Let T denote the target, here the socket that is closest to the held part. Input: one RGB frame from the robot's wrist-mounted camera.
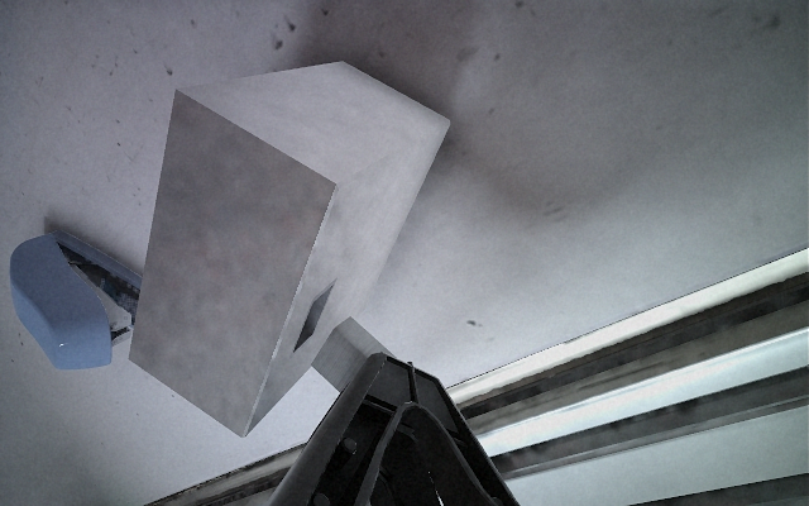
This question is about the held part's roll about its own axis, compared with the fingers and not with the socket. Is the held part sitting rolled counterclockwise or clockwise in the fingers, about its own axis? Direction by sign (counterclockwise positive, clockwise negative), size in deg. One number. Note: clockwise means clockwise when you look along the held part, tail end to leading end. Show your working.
Across its leading end, its midline runs from [318, 359] to [342, 321]
Square in the fingers, that would run from [316, 361] to [344, 320]
So it's rolled about 7° counterclockwise
=> +7

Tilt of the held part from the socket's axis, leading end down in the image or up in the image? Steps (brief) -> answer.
Leading end at [329, 341]
10 mm back along its center line: [364, 373]
If it were straight, that would be at [369, 366]
The difference has a component of 8.1 px down in the image
At about 4.91 px/mm, that's 8.1 / 4.91 = 1.6 mm
Its tail end leans asin(1.6 / 10) = 9° that way, so its leading end points up in the image
=> Up
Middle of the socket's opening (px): [312, 319]
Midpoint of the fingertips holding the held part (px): [387, 397]
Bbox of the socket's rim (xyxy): [292, 284, 333, 354]
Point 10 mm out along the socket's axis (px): [351, 344]
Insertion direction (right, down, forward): [-0.85, -0.51, 0.15]
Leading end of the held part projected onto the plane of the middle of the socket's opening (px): [307, 326]
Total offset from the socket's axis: 1.9 mm
